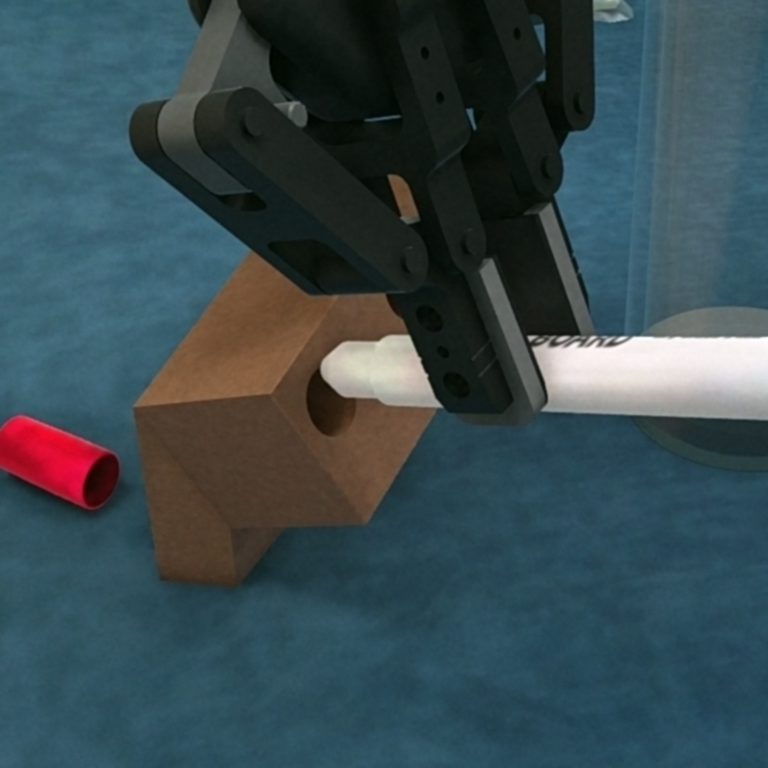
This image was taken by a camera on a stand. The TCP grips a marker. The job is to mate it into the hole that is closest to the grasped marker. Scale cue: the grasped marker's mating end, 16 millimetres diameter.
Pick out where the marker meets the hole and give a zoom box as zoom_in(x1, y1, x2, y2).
zoom_in(250, 260, 480, 490)
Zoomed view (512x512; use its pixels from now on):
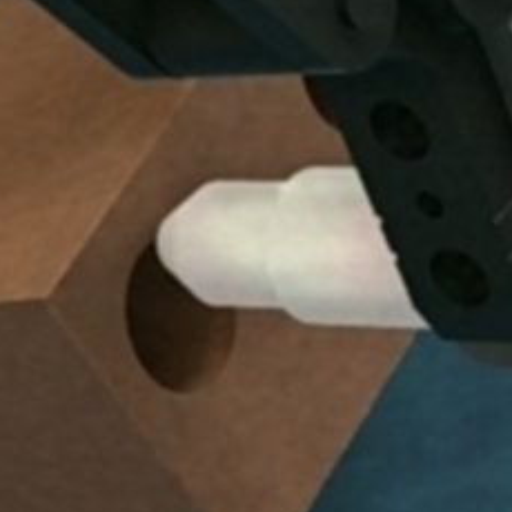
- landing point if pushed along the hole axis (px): (168, 243)
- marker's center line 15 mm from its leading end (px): (285, 244)
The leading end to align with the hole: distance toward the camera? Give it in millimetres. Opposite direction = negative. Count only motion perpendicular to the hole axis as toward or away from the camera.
-1.0
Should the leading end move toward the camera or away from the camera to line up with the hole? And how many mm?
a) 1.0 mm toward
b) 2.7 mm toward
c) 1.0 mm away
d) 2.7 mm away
c
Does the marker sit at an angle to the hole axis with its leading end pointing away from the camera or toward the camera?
toward
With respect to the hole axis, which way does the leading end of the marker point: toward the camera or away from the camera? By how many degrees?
2 deg toward
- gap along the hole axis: 1.2 mm
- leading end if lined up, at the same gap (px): (189, 312)
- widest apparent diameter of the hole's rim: 162 px
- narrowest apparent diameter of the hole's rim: 111 px
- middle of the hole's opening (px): (181, 313)
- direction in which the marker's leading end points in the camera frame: [-0.77, -0.02, 0.64]
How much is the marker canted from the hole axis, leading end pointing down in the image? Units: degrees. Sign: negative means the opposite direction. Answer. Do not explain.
-5
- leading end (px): (176, 242)
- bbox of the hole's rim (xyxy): [124, 232, 236, 393]
